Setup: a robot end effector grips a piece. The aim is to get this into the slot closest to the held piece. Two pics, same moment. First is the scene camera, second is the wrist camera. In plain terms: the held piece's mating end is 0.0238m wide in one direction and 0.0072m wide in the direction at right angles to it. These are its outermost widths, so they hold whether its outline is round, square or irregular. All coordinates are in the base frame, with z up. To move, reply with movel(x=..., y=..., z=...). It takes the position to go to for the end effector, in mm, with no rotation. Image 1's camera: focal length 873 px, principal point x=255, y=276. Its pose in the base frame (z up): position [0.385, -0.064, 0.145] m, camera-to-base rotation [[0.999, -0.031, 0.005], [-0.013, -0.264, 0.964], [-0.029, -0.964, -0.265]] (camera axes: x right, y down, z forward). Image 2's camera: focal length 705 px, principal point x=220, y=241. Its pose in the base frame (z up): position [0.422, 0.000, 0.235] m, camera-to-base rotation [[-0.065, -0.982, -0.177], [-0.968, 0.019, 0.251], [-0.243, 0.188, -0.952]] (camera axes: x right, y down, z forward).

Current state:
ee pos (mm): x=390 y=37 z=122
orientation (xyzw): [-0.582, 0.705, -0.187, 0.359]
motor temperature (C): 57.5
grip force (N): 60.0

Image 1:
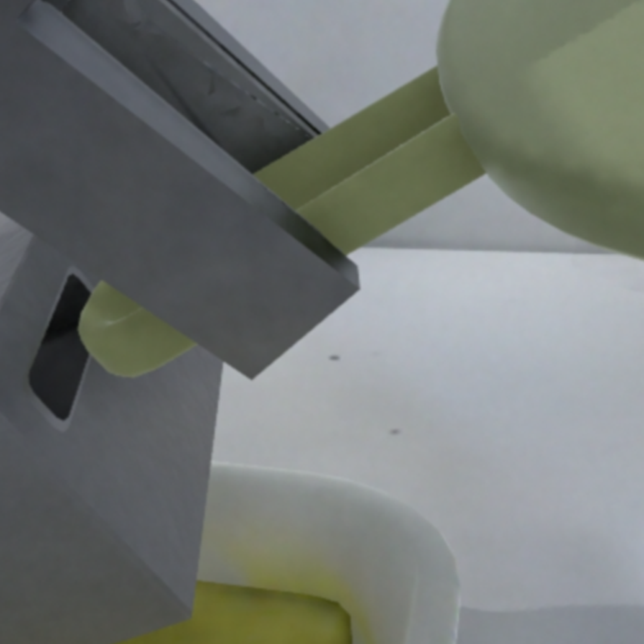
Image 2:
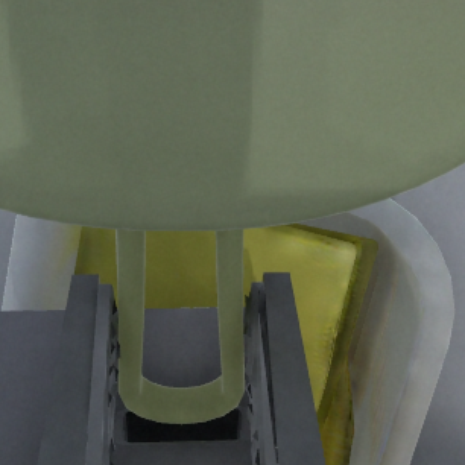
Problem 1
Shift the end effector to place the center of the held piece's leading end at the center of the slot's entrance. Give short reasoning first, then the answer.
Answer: Now at x=390 y=37 z=122
Move by x=-4 y=1 z=-2
x: 390 - 4 = 386
y: 37 + 1 = 38
z: 122 - 2 = 120
Answer: movel(x=386, y=38, z=120)
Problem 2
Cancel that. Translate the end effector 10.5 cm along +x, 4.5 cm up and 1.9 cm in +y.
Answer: movel(x=495, y=56, z=167)
